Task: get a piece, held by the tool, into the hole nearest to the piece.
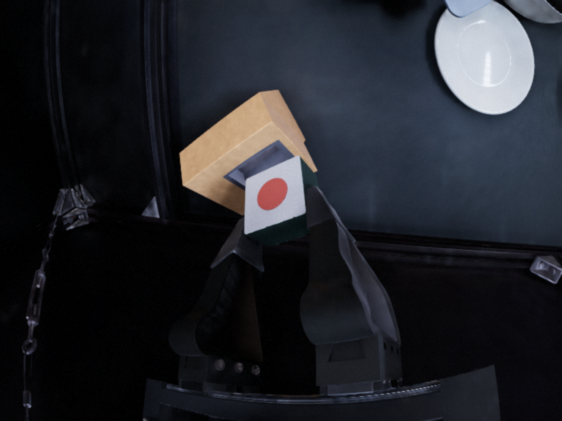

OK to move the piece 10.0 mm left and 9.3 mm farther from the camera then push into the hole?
Not yet. Swing the piece's tail end 14° right and 4° farther from the camera, pivoting on its leading end. Then make that move, and guide it straight in.
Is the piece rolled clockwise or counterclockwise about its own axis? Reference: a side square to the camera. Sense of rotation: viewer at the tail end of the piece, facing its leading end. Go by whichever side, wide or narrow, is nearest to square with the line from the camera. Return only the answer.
counterclockwise
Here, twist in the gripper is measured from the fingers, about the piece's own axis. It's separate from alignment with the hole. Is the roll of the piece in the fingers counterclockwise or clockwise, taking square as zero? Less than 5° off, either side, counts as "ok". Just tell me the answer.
ok
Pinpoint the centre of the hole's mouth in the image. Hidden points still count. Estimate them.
(260, 167)
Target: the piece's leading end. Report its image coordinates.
(281, 176)
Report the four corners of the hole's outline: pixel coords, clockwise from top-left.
(227, 175), (274, 143), (291, 160), (247, 188)
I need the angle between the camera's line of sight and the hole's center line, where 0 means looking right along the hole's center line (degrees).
51
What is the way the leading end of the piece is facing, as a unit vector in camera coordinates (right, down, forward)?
[-0.05, -0.85, 0.52]
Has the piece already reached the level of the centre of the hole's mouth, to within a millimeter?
no
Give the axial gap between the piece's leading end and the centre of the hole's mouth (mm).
19.0
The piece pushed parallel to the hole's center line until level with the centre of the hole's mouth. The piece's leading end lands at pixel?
(271, 153)
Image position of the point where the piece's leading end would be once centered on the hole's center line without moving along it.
(268, 190)
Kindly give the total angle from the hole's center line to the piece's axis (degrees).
14
